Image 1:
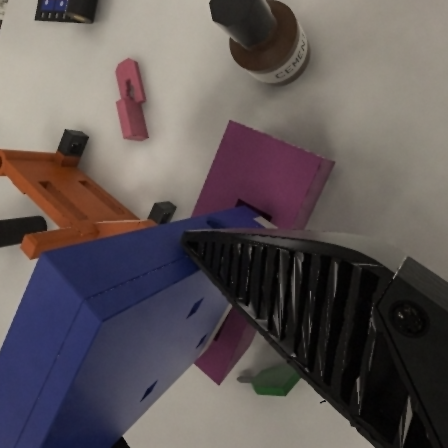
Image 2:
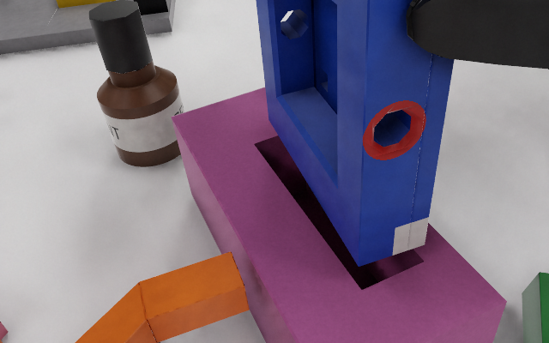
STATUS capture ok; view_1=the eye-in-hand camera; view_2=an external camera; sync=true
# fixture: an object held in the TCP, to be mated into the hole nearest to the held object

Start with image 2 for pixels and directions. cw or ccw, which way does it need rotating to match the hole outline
ccw
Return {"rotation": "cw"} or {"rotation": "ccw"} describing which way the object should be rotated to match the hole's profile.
{"rotation": "ccw"}
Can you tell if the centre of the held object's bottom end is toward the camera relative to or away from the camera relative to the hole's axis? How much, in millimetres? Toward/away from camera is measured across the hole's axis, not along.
Away, 1.5 mm
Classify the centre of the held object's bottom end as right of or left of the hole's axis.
Right
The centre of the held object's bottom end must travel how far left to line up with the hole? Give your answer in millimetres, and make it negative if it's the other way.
+2.8
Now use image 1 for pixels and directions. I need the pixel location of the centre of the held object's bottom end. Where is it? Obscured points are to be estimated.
x=225, y=278
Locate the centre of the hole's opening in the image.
x=227, y=270
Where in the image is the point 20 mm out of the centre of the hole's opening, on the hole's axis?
x=209, y=281
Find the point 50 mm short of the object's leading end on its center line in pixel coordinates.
x=168, y=317
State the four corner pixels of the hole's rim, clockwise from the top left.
x=238, y=198, x=272, y=216, x=216, y=342, x=187, y=318
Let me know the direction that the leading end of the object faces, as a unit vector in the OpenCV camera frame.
[0.46, 0.04, 0.89]
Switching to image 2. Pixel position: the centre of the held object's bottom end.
x=334, y=172
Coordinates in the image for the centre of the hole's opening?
x=326, y=194
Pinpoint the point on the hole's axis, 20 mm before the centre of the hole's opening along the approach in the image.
x=324, y=146
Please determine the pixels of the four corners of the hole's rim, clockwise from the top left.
x=253, y=143, x=302, y=127, x=424, y=261, x=361, y=290
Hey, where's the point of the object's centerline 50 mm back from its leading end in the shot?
x=333, y=26
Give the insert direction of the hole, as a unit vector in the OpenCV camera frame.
[0.09, 0.76, 0.64]
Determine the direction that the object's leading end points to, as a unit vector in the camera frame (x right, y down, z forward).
[0.08, 0.76, 0.64]
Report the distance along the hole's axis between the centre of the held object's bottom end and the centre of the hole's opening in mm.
8.0 mm
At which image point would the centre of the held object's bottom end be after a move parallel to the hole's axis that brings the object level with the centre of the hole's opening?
x=334, y=190
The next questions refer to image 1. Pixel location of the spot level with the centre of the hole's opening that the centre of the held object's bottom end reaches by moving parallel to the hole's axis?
x=232, y=273
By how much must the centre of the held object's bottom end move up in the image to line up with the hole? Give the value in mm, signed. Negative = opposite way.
+1.3
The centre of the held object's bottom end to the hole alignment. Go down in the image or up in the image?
Up
